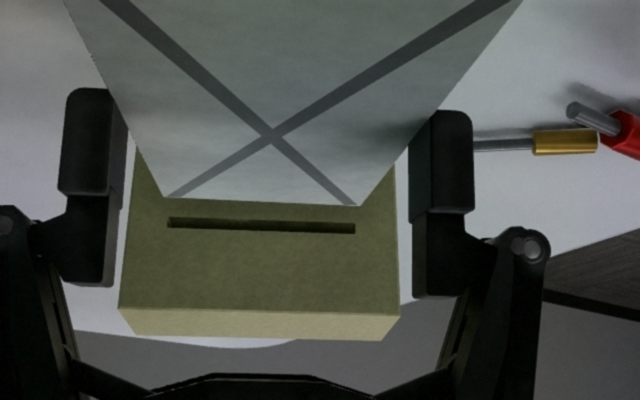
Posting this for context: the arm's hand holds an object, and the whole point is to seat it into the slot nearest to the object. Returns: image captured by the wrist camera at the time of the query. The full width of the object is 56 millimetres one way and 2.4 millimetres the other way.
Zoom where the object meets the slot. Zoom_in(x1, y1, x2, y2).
zoom_in(100, 0, 450, 350)
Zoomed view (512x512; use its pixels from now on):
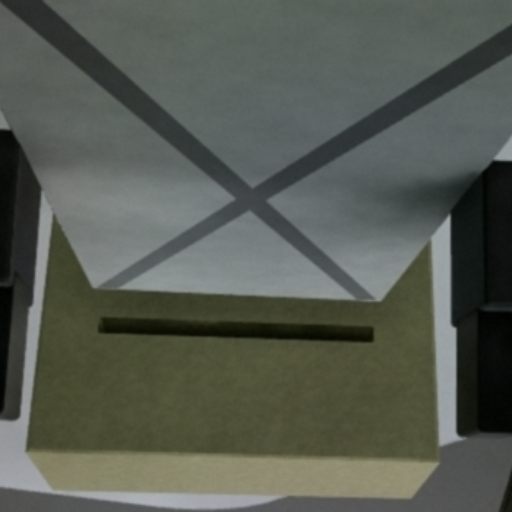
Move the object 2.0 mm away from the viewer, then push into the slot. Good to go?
Not yet. That move goes the wrong way. Tilt the object's tail end 10.5 deg away from the viewer, pivoting on its leading end. Move the object 2.0 mm toward the viewer. Then push it straight in.
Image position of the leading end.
[238, 289]
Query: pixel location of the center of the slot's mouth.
[237, 329]
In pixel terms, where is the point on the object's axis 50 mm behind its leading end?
[247, 217]
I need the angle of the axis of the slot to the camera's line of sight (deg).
20.5 deg
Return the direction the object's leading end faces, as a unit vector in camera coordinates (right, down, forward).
[-0.10, 0.21, 0.97]
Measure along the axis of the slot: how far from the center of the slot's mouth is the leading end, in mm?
17.2 mm
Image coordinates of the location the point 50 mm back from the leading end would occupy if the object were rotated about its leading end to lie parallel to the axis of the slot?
[242, 160]
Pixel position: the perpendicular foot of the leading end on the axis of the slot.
[238, 298]
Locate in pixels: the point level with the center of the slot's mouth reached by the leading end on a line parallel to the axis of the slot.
[237, 321]
